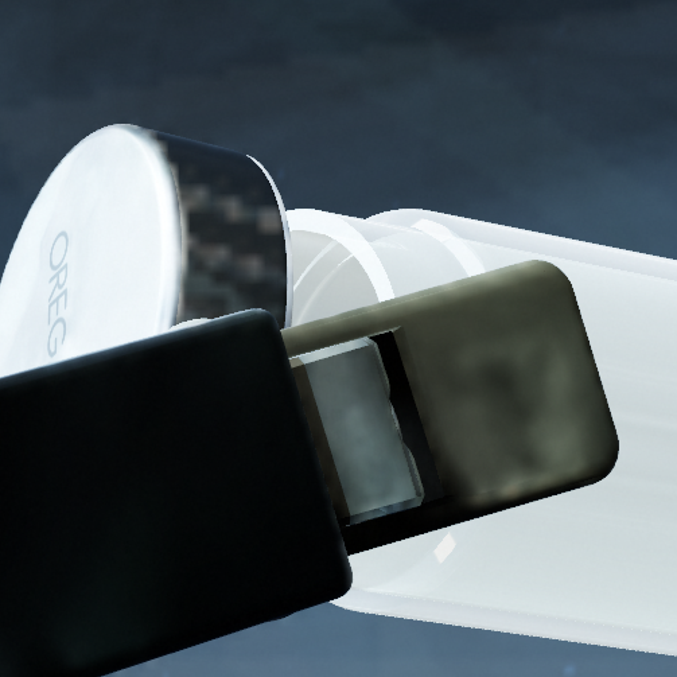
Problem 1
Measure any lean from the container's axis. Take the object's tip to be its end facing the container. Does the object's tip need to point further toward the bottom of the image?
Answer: No
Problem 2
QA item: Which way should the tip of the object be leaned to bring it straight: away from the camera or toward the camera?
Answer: The tip should be leaned 14.5° away from the camera.
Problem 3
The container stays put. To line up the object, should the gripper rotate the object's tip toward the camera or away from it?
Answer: Rotate the tip 14.5° away from the camera.
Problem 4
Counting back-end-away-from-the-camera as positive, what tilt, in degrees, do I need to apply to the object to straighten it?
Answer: -14.5 degrees
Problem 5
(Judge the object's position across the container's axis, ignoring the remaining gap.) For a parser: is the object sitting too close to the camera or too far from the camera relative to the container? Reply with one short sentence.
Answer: It is too close to the camera.
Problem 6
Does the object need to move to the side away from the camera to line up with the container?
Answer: Yes
